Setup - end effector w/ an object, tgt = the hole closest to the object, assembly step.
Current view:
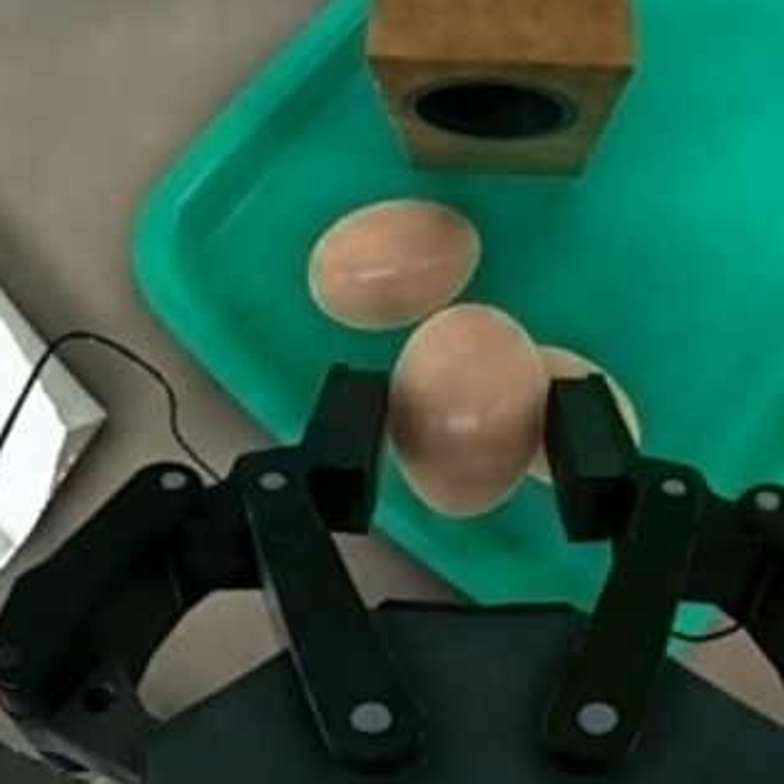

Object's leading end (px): (476, 304)
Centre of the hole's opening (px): (489, 113)
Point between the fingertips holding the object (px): (467, 397)
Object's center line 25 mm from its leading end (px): (468, 395)
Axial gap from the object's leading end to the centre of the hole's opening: 0.053 m
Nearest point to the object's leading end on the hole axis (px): (479, 303)
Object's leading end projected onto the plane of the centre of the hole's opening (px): (486, 116)
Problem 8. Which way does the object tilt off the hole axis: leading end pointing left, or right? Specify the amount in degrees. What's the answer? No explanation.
Right, 1.3°
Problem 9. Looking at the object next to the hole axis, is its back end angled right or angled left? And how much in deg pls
Left, 1.3°
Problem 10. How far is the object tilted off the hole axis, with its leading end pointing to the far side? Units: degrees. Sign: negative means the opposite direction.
-6.4
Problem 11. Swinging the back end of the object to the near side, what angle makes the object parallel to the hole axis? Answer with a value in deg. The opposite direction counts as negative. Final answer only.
6.4
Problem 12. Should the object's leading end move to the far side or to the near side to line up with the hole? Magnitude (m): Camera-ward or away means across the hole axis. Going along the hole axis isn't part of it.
Near side, 0.003 m
